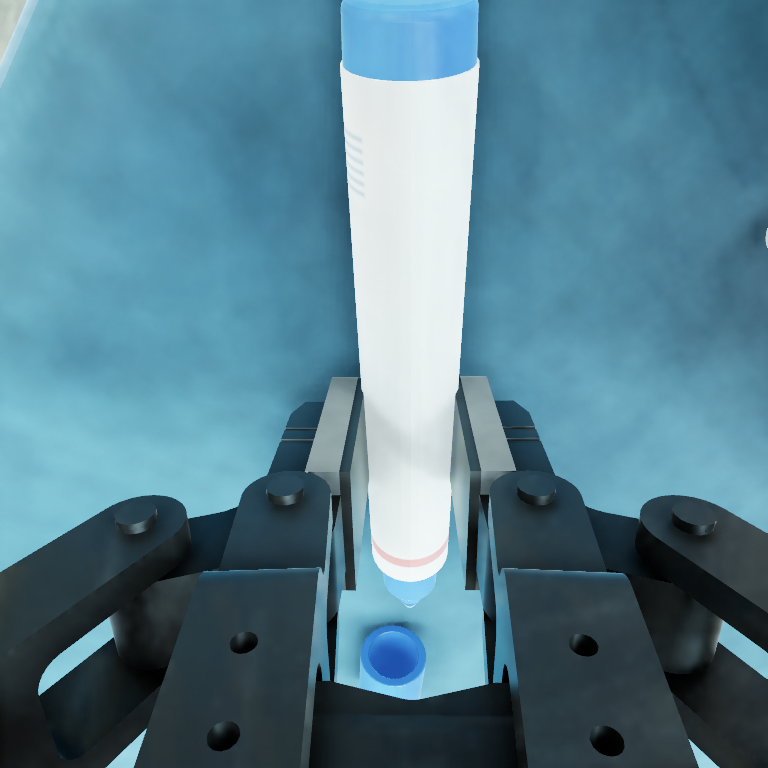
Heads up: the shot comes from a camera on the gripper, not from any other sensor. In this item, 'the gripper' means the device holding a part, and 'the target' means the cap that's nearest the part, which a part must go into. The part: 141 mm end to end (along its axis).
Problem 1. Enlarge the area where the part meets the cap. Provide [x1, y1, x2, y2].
[330, 530, 520, 720]
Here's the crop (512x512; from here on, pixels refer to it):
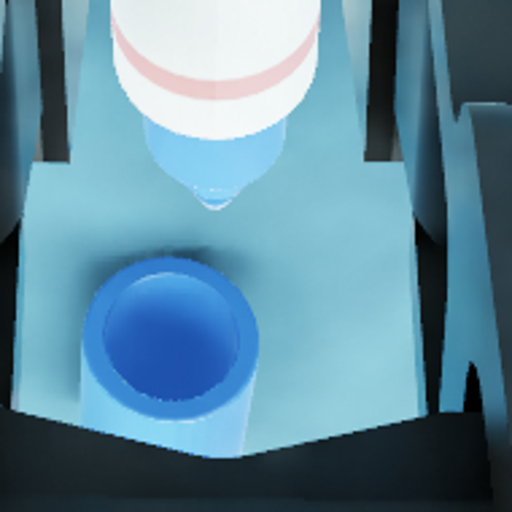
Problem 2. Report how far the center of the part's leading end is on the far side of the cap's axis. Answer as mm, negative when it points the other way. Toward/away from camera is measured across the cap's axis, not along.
+0.4
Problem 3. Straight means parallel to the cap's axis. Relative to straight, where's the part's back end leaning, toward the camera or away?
It's leaning toward the camera.
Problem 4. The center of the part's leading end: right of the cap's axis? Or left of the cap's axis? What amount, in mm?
right, 2.9 mm
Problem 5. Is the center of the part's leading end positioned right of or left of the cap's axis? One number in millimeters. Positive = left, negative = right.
-2.9
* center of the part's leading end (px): [215, 203]
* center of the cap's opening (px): [171, 335]
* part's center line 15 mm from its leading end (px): [215, 117]
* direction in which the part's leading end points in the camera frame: [0.03, 0.75, 0.66]
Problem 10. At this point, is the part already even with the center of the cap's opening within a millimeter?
no
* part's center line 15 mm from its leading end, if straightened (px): [227, 108]
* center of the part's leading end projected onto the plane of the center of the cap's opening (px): [198, 335]
